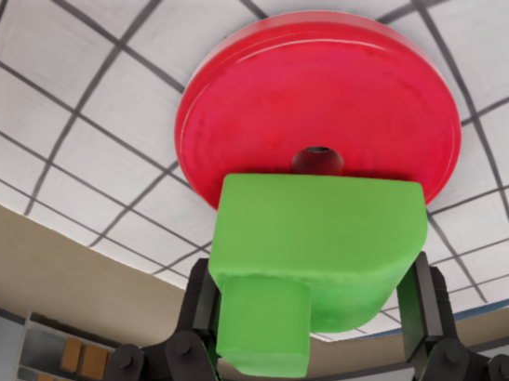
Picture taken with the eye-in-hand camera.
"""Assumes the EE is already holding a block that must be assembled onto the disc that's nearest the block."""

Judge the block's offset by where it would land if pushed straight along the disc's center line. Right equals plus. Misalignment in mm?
0.9 mm
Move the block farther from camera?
No
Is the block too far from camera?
Yes
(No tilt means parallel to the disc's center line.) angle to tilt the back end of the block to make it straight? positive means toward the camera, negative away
+4°
